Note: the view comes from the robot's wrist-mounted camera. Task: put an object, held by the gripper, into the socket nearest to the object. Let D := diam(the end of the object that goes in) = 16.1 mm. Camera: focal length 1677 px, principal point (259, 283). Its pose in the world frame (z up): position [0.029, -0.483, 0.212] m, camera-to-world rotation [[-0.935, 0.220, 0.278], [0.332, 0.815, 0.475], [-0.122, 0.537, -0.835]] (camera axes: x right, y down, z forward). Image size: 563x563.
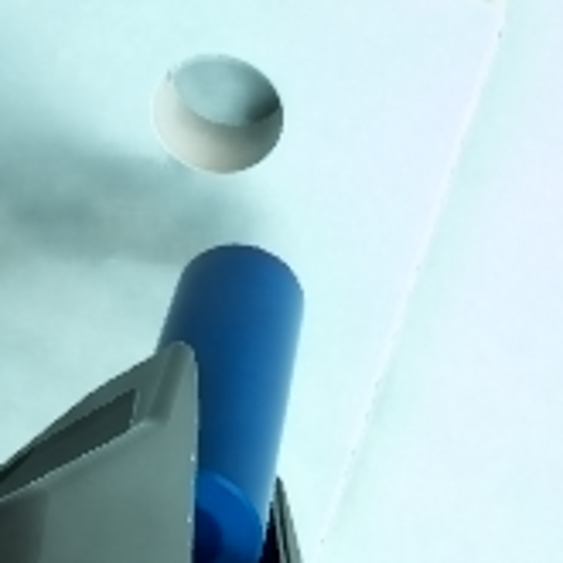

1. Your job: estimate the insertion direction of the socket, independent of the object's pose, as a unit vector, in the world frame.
[0.00, 0.00, -1.00]
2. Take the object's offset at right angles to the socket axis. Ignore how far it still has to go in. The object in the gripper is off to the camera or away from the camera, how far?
Away from the camera, 13.8 mm.
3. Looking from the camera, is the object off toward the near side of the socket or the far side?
Far side
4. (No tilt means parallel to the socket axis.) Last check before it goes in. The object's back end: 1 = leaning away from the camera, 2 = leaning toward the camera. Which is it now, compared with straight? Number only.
2
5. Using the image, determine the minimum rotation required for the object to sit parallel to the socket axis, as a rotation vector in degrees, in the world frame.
[-5, 3, 0]
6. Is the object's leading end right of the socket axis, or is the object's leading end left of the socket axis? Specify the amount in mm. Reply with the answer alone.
Right, 9.0 mm
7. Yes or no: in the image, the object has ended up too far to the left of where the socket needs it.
No
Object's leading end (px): (240, 301)
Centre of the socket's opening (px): (217, 115)
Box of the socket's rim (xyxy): [152, 55, 282, 173]
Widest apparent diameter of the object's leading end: 131 px
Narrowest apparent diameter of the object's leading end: 114 px
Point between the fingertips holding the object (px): (187, 444)
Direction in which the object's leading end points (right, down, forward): [0.11, -0.45, 0.89]
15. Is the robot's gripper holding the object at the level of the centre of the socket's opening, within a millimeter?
No
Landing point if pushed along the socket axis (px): (259, 223)
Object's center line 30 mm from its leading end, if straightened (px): (203, 452)
